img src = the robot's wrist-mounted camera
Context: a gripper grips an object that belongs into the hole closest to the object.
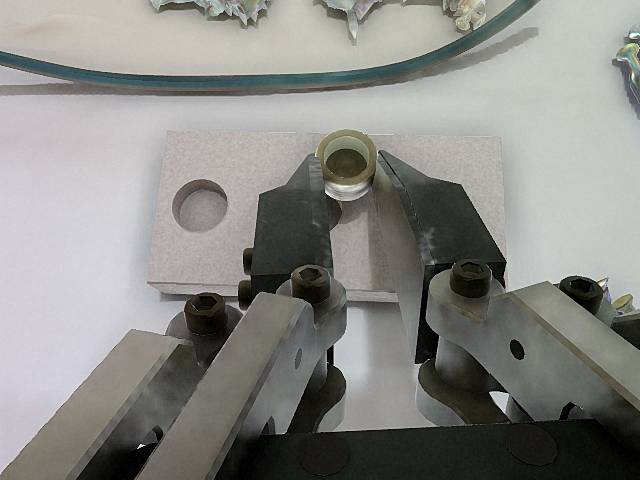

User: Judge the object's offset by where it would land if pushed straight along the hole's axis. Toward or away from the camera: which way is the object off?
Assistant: Away from the camera
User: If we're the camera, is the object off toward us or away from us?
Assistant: away from us
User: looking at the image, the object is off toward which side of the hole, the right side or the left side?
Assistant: the right side
